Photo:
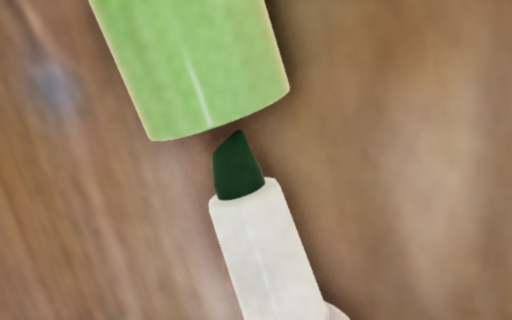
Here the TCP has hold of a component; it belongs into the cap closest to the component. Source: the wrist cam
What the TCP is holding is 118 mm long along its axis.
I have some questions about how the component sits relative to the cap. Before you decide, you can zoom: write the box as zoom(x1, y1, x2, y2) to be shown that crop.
zoom(70, 40, 350, 320)
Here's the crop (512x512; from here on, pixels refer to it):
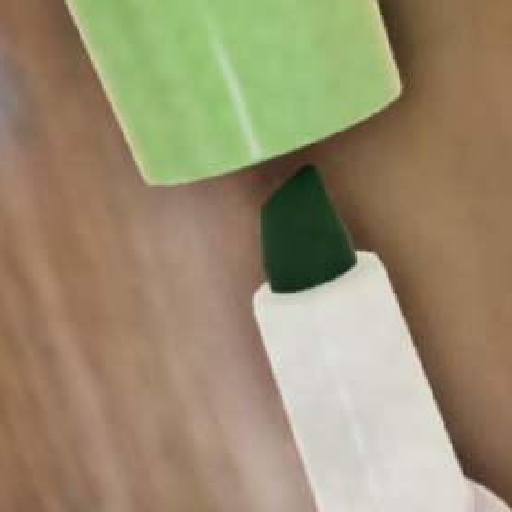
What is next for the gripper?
It's lined up and straight, so push it straight in.
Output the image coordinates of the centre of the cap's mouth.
(274, 134)
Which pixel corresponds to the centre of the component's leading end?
(289, 167)
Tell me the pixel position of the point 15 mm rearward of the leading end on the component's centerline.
(370, 400)
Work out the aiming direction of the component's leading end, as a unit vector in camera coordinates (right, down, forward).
[-0.31, -0.92, -0.24]
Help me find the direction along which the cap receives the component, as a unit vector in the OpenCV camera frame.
[-0.33, -0.91, -0.24]
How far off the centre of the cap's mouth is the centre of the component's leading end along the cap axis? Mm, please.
1.8 mm
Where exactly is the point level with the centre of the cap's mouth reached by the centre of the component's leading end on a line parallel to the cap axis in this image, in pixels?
(278, 137)
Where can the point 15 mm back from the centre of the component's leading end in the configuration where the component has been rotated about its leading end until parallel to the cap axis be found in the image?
(373, 399)
